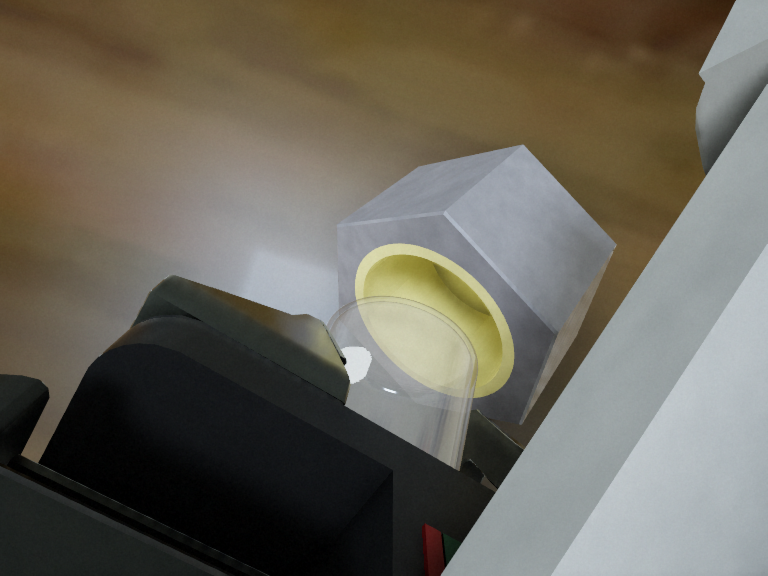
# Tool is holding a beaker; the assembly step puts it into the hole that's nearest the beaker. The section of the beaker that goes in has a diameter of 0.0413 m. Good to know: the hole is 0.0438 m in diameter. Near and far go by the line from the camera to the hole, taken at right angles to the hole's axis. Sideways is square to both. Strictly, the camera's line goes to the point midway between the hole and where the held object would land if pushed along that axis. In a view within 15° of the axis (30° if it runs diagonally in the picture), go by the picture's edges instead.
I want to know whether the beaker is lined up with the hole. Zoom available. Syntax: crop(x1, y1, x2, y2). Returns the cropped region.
crop(240, 190, 550, 500)
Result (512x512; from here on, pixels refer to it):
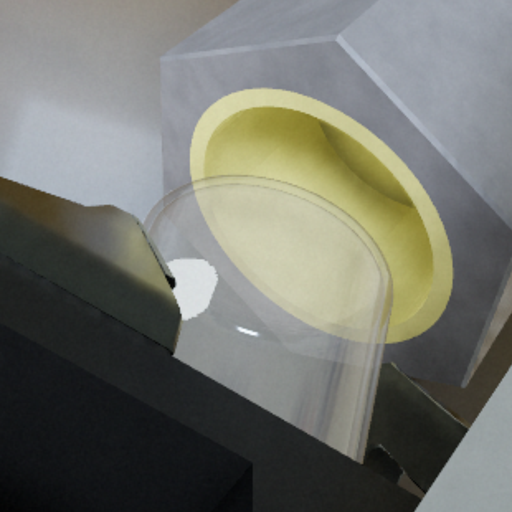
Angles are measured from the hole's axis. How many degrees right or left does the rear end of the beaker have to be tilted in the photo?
20° left.
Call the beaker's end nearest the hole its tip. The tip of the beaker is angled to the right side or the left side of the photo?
It is angled to the left side.
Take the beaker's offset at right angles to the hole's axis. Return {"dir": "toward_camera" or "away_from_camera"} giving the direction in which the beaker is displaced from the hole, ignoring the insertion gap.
{"dir": "away_from_camera"}
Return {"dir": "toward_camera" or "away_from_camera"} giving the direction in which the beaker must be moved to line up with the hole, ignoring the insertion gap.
{"dir": "toward_camera"}
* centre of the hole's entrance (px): (309, 223)
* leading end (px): (268, 255)
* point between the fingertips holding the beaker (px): (242, 320)
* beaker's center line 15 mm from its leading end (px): (243, 331)
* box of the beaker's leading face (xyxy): [155, 167, 388, 328]
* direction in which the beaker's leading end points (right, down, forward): [0.27, -0.68, 0.68]
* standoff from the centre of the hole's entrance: 7.5 mm
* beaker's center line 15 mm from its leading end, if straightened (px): (212, 314)
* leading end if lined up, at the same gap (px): (284, 251)
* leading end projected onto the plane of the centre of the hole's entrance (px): (294, 228)
